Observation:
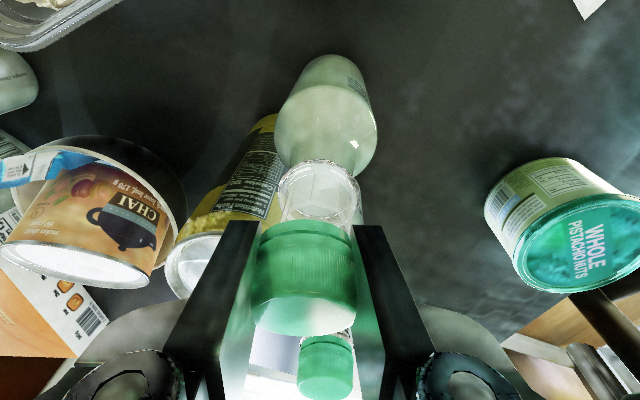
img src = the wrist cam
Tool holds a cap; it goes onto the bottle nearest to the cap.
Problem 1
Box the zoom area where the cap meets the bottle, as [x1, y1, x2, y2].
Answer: [210, 160, 430, 380]
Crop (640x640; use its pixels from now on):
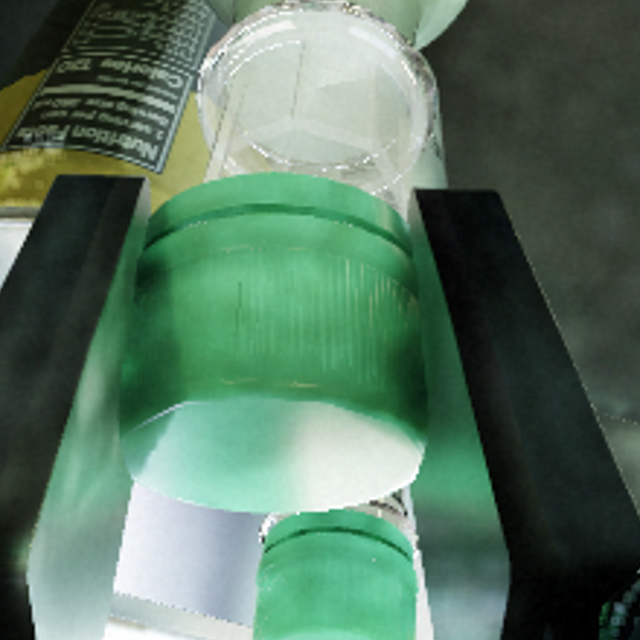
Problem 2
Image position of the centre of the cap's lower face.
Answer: (278, 258)
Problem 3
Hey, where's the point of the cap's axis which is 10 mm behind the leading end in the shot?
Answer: (274, 361)
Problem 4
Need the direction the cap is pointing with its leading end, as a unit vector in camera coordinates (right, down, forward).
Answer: [0.00, -0.73, 0.68]
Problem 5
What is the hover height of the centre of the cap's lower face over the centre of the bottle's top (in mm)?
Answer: 6.9
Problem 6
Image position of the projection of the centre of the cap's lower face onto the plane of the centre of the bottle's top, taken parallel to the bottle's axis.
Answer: (285, 208)
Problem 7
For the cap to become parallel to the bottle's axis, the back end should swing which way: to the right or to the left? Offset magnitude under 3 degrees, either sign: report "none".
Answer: left
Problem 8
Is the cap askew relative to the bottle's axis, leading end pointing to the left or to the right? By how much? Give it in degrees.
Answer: 5 degrees left
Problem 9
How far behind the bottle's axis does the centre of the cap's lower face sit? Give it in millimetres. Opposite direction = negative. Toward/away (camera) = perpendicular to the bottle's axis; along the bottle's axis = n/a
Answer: +0.6
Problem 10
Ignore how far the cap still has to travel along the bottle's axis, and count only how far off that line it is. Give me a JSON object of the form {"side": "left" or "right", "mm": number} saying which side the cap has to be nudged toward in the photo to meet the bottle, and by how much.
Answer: {"side": "right", "mm": 1.7}
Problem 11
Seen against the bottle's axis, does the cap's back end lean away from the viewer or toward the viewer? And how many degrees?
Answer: 13 degrees away
